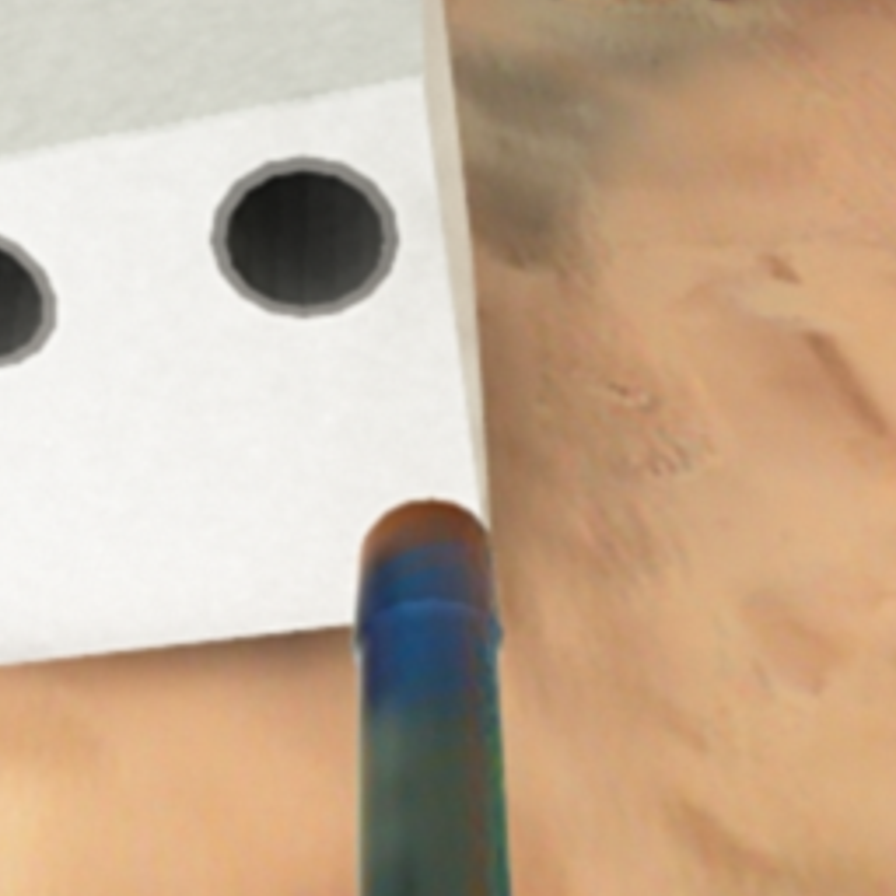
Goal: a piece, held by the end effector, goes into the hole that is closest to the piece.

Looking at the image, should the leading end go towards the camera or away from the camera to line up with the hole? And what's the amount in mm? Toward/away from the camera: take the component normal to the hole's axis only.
away, 3.1 mm
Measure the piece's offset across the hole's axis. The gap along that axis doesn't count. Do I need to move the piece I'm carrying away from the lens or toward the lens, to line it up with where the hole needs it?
I need to move it away from the lens.
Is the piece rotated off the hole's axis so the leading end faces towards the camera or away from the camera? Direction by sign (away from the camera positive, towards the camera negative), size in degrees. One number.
-0.1
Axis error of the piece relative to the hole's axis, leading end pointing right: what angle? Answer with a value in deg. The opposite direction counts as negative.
0.3
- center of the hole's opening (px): [304, 241]
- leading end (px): [426, 531]
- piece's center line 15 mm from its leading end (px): [431, 734]
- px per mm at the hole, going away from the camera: 11.7
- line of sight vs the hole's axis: 37.1°
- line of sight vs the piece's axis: 48.0°
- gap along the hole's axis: 31.4 mm
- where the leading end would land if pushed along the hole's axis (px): [414, 201]
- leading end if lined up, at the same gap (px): [296, 566]
